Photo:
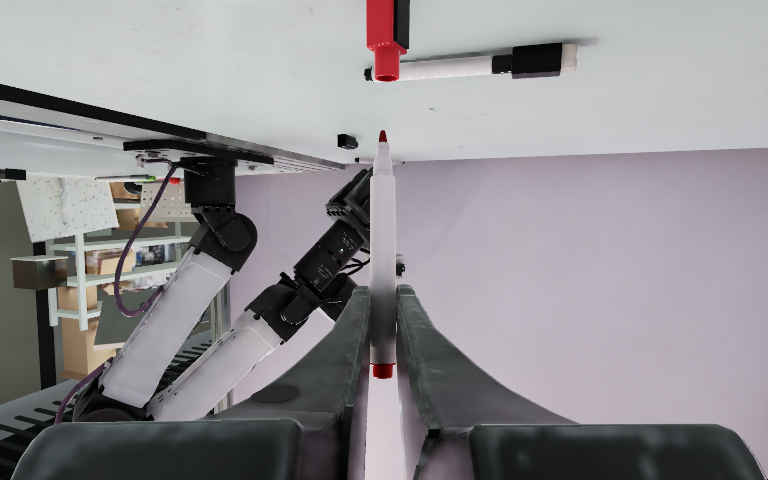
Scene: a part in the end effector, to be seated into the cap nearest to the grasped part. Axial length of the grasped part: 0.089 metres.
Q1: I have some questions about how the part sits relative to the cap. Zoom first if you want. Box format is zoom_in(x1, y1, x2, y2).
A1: zoom_in(300, 20, 490, 210)
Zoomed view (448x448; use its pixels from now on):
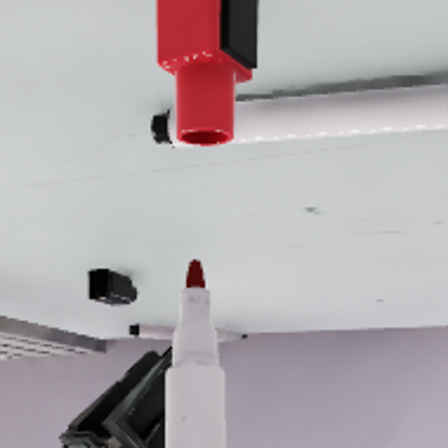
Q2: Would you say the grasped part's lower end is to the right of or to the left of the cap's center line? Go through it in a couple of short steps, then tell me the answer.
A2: Leading end at (195, 260), cap at (205, 137)
Gap along the axis ≈ 19.1 mm
Pushed straight in, it lands at (195, 137)
Its miss has a component of 9.6 px to the left
Scale that way ≈ 6.35 px/mm
Offset = 9.6 / 6.35 = 1.5 mm
=> Left
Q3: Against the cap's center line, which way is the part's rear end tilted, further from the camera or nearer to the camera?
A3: Nearer
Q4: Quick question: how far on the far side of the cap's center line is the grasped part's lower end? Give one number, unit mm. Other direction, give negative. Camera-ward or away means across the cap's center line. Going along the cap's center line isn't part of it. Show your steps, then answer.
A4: Leading end at (195, 260), cap at (205, 137)
Gap along the axis ≈ 19.1 mm
Pushed straight in, it lands at (195, 137)
Its miss has a component of 0.0 px further from the camera
Scale that way ≈ 1.95 px/mm
Offset = 0.0 / 1.95 = 0.0 mm
=> 0.0
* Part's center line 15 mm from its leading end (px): (195, 352)
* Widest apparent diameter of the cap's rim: 47 px
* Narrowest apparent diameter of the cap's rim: 14 px
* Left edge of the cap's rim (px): (181, 137)
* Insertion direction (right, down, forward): [0.00, -1.00, -0.07]
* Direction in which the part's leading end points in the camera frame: [0.00, -0.99, 0.15]
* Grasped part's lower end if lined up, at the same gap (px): (204, 260)
